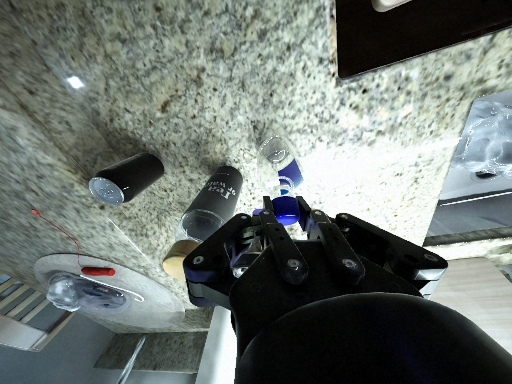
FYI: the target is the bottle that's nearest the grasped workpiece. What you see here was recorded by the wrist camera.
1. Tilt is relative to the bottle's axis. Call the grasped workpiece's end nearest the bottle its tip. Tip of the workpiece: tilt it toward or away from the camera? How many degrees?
Away, 24°
